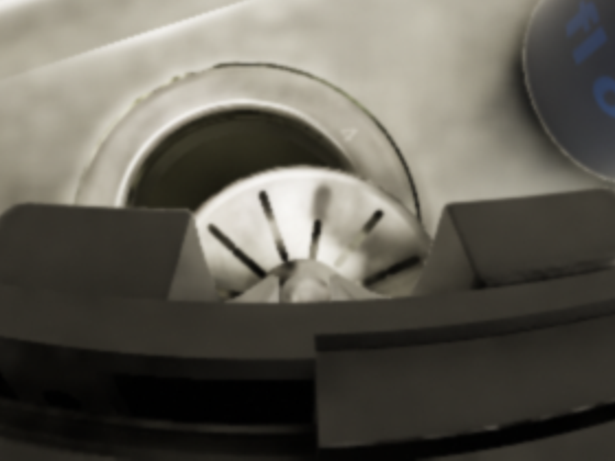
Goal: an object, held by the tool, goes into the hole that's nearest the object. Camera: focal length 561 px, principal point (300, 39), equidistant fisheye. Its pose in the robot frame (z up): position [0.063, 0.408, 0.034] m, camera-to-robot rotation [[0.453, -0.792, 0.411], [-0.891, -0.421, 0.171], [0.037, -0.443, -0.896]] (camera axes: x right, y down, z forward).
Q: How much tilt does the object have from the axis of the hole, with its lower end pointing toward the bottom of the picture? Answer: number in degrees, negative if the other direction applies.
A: 4

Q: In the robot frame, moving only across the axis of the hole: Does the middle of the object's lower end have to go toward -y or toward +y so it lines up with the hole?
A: +y

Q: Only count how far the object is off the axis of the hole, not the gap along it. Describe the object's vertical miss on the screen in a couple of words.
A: Too far down

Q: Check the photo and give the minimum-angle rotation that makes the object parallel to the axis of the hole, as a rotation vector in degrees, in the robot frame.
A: [2, -4, 0]

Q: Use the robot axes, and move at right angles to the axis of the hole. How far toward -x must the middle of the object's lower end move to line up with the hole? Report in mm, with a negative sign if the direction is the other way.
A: -14.6

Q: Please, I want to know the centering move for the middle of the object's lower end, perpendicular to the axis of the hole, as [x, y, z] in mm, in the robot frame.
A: [14.6, 28.6, 0.0]

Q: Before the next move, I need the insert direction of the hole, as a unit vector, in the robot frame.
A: [0.00, 0.00, -1.00]

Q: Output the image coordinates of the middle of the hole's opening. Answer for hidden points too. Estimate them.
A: (243, 226)

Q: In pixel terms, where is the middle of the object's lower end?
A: (302, 306)

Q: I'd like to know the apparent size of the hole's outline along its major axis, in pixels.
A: 360

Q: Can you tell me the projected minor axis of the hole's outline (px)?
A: 347

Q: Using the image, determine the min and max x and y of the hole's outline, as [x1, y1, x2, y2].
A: [66, 58, 425, 408]

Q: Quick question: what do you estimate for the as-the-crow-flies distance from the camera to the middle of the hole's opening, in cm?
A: 18.5 cm

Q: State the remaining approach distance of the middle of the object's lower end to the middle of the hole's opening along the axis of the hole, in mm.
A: Can't tell exactly when looking along the axis: roughly 2 to 22 mm. A look from the side would settle it.

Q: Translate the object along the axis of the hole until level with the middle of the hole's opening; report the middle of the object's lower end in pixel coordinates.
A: (301, 306)
